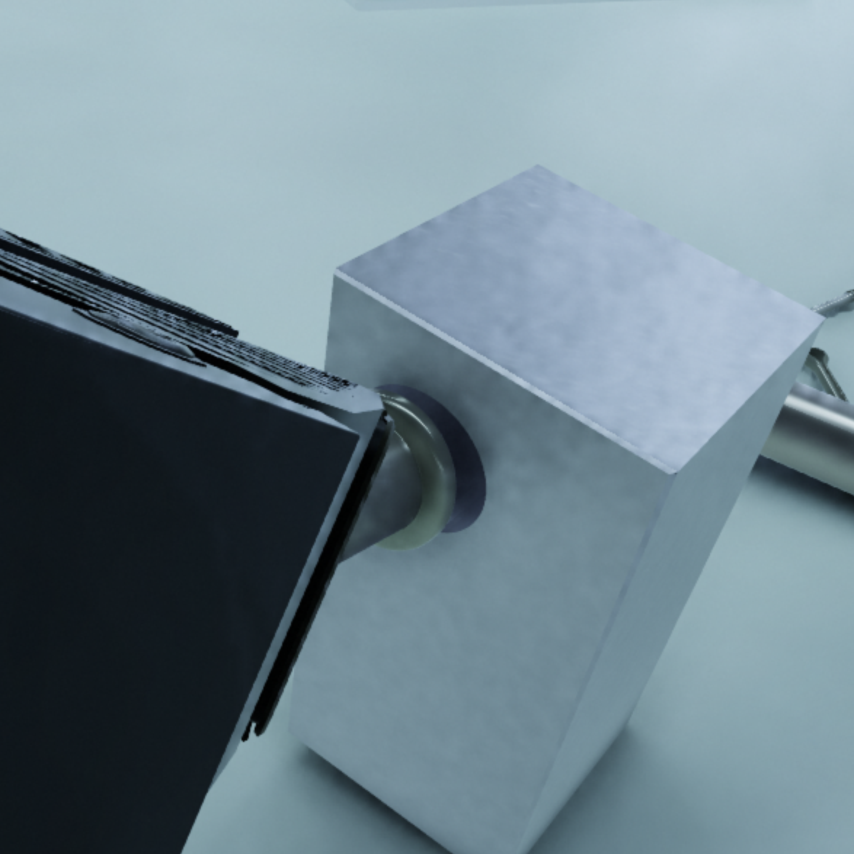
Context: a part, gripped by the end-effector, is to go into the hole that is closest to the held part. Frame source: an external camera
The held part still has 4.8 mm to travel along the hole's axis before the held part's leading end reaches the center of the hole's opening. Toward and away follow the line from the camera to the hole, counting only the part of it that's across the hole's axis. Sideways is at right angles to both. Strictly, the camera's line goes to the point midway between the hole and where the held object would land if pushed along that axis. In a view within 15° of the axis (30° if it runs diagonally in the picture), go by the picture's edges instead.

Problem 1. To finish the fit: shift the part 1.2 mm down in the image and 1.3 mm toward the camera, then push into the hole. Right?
No. That move goes the wrong way. Swing the part's tail end 8 degrees down in the image and 8 degrees away from the camera, pivoting on its leading end. Move the part 1.2 mm down in the image and 1.3 mm away from the camera. Then push it straight in.
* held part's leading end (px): x=391, y=467
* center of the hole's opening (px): x=417, y=461
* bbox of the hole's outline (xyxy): [353, 384, 486, 532]
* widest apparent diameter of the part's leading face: 166 px
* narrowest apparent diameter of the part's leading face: 119 px
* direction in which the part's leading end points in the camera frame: [0.52, -0.36, 0.78]
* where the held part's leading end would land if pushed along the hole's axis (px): x=417, y=448
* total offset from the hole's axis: 1.8 mm
